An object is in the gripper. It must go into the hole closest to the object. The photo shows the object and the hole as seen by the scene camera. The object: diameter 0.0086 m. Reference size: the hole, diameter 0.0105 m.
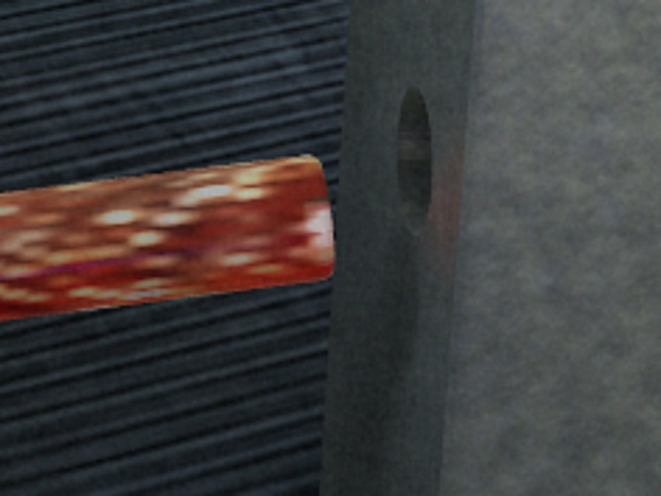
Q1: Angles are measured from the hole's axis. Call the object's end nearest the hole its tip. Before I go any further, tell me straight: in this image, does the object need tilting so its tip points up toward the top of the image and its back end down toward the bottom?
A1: No
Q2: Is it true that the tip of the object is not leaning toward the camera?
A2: No
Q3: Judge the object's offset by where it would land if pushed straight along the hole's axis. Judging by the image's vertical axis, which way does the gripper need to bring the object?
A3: Up
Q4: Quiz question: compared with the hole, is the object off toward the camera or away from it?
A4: Toward it
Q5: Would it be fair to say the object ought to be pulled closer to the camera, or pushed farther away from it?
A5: pushed
